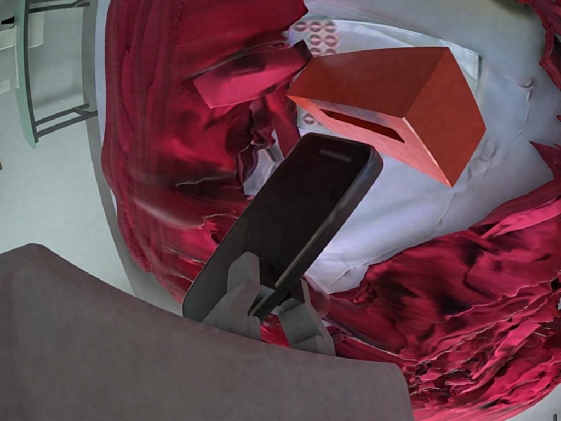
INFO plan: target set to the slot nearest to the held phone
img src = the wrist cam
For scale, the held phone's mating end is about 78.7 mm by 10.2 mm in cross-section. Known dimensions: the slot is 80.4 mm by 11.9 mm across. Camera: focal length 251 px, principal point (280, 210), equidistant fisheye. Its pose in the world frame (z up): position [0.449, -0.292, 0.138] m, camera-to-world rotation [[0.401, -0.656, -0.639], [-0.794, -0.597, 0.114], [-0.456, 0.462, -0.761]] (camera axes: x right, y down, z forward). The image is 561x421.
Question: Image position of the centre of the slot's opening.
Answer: (354, 121)
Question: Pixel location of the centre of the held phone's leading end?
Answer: (340, 140)
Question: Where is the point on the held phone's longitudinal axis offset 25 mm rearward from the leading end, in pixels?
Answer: (315, 173)
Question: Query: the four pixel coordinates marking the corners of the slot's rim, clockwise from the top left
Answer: (317, 107), (394, 129), (406, 144), (328, 117)
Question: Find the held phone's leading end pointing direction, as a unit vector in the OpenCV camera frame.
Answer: [0.60, -0.79, -0.07]
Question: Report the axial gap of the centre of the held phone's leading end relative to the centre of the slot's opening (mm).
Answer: 14.4
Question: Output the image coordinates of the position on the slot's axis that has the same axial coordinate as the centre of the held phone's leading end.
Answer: (340, 140)
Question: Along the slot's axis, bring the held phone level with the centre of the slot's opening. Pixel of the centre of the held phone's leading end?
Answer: (354, 121)
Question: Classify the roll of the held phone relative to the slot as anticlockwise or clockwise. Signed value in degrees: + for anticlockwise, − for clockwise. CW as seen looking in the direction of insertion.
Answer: 1
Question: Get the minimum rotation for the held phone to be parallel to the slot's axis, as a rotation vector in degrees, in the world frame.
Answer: [0, -9, 1]
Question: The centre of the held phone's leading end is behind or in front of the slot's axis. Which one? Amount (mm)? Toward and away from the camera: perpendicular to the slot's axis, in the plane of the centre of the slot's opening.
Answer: Hard to tell from this view: somewhere between 5.0 mm in front and 6.0 mm behind. A closer look or another angle would help.
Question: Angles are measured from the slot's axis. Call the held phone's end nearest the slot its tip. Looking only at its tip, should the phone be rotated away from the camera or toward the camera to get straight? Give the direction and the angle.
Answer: Toward the camera, 9°
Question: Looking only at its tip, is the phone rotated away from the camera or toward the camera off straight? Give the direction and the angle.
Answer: Away from the camera, 9°
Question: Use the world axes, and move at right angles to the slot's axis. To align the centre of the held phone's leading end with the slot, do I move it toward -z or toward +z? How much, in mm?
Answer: Unclear from this view: somewhere between 11.0 mm -z and 2.0 mm +z. I'd look again from closer, or from another side.
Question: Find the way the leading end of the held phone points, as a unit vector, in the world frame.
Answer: [0.81, -0.02, -0.59]
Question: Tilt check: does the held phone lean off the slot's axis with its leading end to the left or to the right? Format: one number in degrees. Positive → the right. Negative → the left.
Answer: 2
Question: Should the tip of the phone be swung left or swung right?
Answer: It should be swung left.
